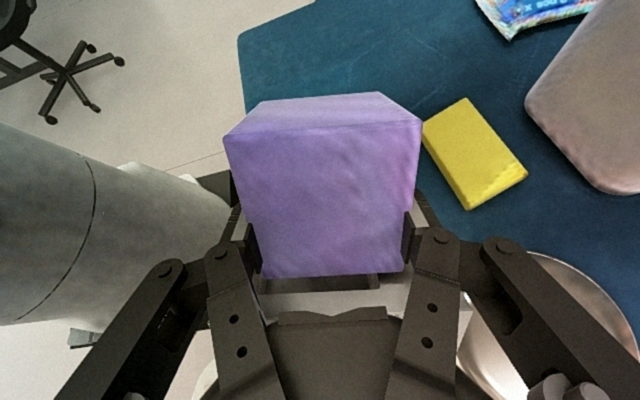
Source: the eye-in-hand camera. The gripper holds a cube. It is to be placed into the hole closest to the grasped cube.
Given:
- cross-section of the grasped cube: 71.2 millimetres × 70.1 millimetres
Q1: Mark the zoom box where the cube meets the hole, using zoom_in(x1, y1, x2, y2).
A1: zoom_in(200, 30, 510, 340)
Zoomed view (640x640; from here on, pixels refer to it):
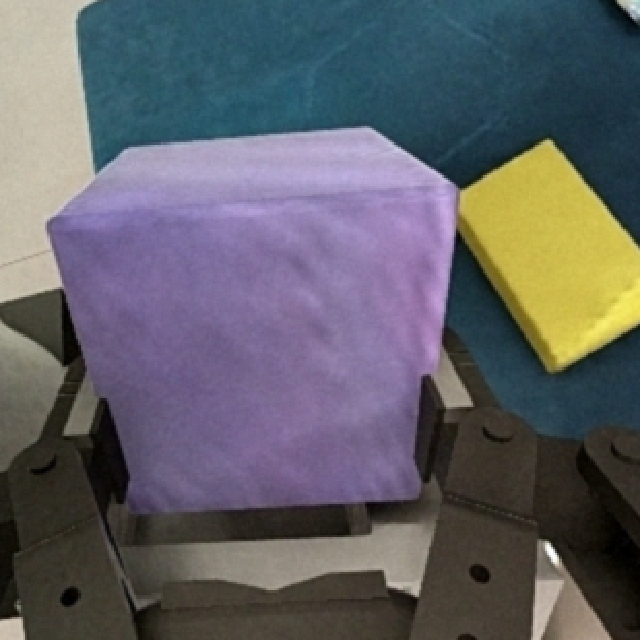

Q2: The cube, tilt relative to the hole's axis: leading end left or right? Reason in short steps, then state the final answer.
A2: Leading end at [267, 416]
50 mm back along its center line: [254, 256]
If it were straight, that would be at [259, 254]
The difference has a component of 5.4 px left
At about 4.05 px/mm, that's 5.4 / 4.05 = 1.3 mm
Its rear end leans asin(1.3 / 50) = 1° that way, so its leading end points right
Answer: Right

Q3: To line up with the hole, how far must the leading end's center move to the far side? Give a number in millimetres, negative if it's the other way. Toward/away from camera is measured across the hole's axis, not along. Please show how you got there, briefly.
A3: Leading end at [267, 416], hole at [235, 447]
Gap along the axis ≈ 14.6 mm
Pushed straight in, it lands at [268, 454]
Its miss has a component of 8.5 px to the near side
Scale that way ≈ 2.13 px/mm
Offset = 8.5 / 2.13 = 4.0 mm
Answer: 4.0

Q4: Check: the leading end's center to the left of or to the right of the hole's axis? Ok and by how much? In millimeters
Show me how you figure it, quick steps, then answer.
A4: Leading end at [267, 416], hole at [235, 447]
Gap along the axis ≈ 14.6 mm
Pushed straight in, it lands at [268, 454]
Its miss has a component of 32.9 px right
Scale that way ≈ 3.18 px/mm
Offset = 32.9 / 3.18 = 10.3 mm
Answer: 10.3 mm right

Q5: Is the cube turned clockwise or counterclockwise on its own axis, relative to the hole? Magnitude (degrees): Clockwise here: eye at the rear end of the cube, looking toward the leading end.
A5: 1 degree clockwise
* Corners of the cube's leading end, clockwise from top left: [166, 360], [361, 347], [421, 502], [126, 519]
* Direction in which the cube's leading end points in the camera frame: [0.08, 0.85, 0.52]
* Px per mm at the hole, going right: 3.1
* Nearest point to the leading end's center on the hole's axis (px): [232, 410]
